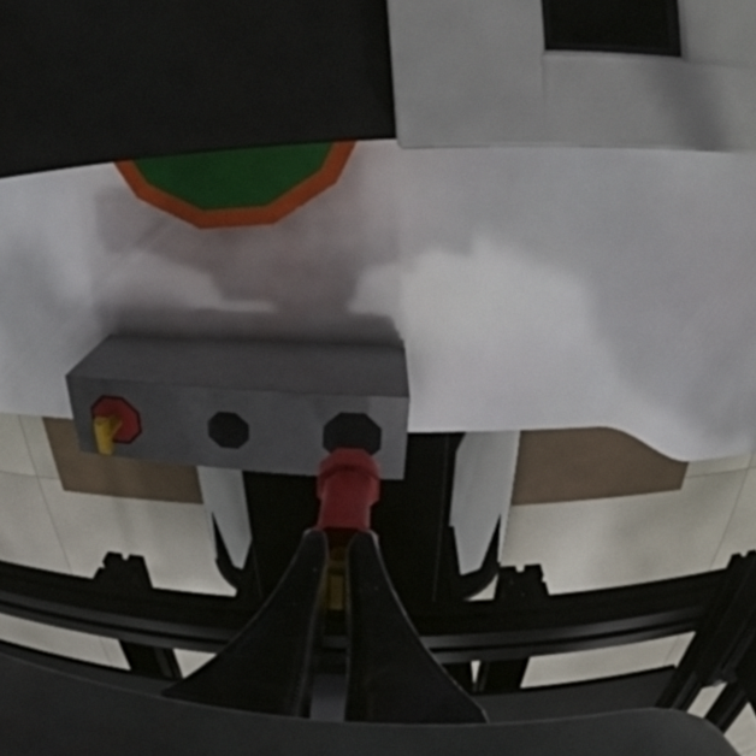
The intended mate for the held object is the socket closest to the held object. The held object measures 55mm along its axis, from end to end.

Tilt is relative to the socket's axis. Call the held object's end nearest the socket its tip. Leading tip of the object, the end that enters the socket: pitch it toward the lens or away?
Toward the lens
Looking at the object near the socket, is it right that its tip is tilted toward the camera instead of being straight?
No
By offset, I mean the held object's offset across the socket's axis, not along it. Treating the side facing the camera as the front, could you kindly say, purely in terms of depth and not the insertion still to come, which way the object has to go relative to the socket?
Toward the back
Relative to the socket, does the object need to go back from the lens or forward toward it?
Back from the lens, 3.5 mm.
